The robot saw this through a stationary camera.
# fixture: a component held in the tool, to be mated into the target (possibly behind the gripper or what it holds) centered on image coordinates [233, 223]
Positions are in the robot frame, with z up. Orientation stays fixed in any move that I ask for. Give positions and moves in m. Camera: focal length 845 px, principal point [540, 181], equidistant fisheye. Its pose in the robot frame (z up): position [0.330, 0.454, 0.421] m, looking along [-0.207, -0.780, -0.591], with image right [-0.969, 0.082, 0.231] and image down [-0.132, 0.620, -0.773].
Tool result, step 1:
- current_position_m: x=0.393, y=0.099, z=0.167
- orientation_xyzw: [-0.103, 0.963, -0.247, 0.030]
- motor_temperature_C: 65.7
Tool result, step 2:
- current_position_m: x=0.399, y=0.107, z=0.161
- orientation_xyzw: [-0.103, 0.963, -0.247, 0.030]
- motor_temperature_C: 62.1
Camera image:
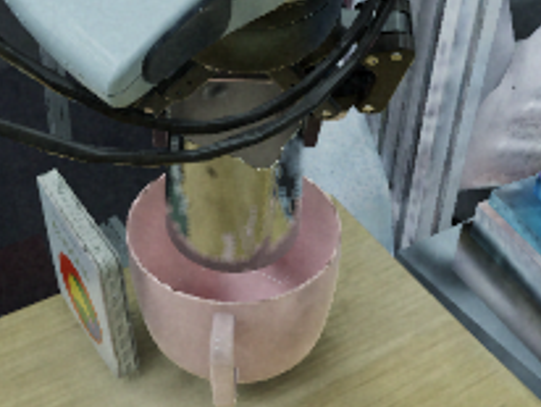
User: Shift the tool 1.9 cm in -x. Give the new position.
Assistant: x=0.380, y=0.107, z=0.161
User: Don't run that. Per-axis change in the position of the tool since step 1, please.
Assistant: x=0.006, y=0.008, z=-0.006
